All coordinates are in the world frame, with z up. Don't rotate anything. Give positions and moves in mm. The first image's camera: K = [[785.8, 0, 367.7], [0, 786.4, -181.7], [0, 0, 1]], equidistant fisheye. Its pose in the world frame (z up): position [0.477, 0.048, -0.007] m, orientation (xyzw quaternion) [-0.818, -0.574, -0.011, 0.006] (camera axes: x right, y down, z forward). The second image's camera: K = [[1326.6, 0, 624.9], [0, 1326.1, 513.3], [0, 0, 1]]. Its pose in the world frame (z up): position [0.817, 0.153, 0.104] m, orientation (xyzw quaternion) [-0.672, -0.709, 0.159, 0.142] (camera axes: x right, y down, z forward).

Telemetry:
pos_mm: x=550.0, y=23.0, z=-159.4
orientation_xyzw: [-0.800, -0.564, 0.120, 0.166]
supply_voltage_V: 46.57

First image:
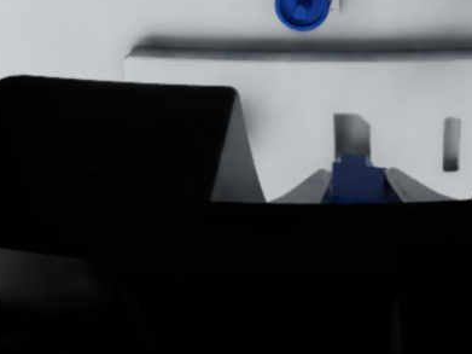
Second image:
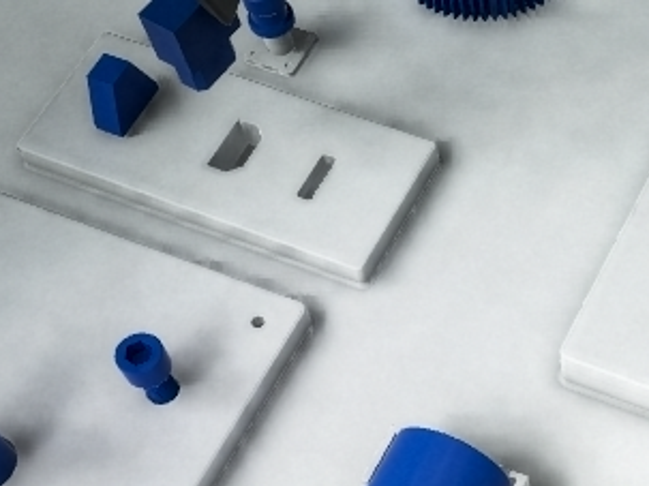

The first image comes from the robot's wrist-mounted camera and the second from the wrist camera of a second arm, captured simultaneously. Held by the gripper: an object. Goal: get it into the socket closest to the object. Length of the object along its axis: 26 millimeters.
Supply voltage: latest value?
46.57 V
